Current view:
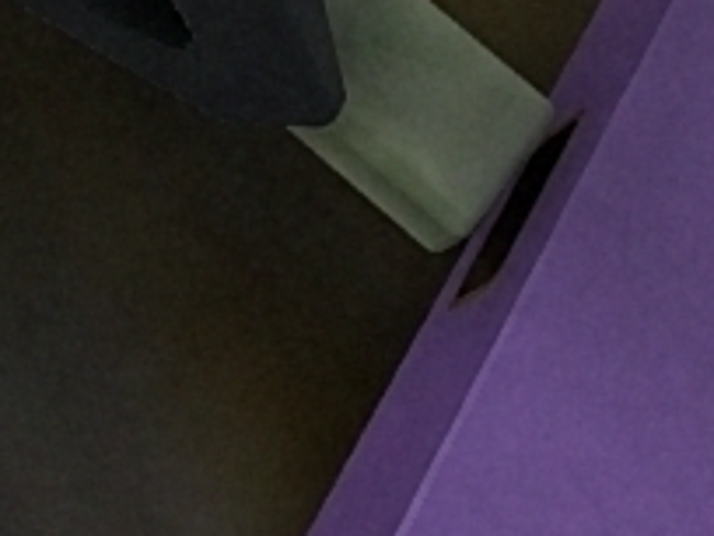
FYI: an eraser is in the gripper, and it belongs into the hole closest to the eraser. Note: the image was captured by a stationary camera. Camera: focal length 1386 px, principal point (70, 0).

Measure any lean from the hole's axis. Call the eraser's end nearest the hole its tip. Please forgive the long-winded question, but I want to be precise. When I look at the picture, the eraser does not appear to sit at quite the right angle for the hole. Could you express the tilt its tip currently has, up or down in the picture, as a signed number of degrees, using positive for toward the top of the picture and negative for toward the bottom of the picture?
-5°

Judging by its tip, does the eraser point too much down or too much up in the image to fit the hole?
down

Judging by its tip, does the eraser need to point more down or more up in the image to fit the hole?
up

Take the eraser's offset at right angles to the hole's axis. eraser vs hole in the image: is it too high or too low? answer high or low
high

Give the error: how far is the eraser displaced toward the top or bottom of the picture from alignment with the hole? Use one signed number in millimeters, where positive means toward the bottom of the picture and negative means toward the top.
-1.1 mm

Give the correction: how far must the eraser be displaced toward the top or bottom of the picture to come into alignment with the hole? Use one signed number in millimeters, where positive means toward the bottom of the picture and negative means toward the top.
+1.1 mm

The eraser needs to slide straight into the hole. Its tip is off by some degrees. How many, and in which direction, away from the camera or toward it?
2 degrees, toward the camera.

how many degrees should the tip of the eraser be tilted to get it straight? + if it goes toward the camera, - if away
-2°

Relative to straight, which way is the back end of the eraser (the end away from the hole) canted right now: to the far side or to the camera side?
Far side
